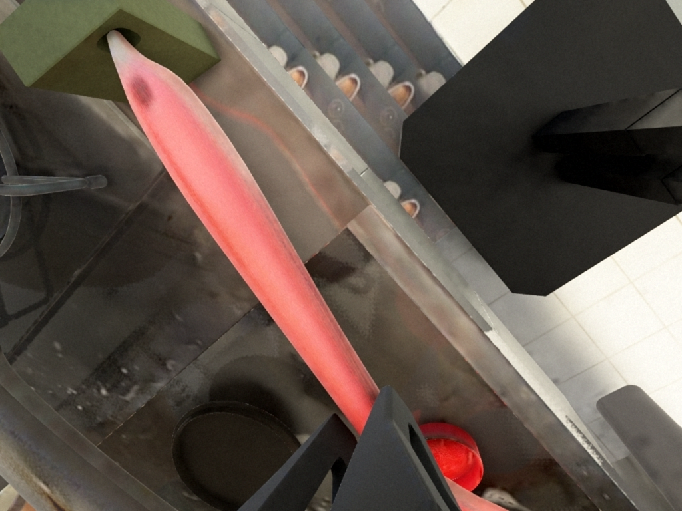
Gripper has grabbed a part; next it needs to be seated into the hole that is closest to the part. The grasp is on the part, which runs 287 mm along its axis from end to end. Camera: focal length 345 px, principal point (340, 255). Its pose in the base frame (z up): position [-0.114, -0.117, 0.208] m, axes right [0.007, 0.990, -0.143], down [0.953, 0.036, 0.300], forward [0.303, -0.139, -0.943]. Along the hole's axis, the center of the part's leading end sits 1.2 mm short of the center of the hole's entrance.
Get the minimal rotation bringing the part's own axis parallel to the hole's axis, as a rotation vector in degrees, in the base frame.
[-3, 6, -6]
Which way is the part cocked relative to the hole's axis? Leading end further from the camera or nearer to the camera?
further
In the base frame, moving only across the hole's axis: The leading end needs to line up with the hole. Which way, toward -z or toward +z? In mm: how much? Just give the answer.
-z, 6.0 mm
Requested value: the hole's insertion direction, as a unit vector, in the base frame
[-0.88, -0.47, 0.00]
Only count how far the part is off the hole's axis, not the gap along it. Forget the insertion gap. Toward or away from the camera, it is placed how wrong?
Too much toward the camera
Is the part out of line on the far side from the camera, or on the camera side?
On the camera side, 6.5 mm.
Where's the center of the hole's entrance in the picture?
(119, 41)
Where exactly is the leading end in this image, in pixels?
(113, 35)
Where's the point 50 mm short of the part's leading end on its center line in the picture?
(197, 160)
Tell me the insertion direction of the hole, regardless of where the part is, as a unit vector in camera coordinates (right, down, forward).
[-0.47, -0.86, -0.20]
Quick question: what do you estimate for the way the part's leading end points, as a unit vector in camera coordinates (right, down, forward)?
[-0.55, -0.83, -0.06]
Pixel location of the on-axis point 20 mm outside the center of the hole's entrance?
(152, 94)
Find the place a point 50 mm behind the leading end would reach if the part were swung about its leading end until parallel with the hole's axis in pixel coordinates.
(195, 168)
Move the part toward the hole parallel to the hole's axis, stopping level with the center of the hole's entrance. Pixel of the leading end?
(111, 32)
